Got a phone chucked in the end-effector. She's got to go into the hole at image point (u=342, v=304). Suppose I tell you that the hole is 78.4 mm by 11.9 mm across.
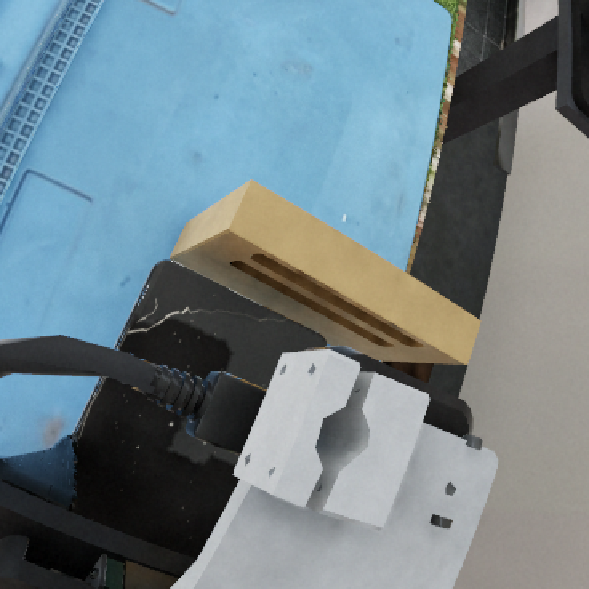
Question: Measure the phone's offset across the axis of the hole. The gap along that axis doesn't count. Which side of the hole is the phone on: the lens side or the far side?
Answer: the far side
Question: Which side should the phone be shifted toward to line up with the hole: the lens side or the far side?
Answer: the lens side
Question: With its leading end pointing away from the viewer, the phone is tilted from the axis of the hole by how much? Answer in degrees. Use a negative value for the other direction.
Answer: -4
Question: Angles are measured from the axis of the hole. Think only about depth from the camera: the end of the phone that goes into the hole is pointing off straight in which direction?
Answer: Toward the camera
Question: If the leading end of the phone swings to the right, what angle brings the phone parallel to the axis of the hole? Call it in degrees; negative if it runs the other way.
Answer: 0
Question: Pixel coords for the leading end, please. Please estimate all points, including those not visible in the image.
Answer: (247, 298)
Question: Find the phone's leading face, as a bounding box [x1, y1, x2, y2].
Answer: [165, 256, 325, 335]
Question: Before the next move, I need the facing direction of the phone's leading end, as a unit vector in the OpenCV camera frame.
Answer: [0.43, -0.89, 0.18]
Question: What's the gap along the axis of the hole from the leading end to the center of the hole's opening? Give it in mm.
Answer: 10 mm
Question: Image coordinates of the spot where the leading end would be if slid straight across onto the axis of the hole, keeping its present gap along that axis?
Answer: (332, 329)
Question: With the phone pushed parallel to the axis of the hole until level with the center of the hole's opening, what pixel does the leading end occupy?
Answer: (258, 274)
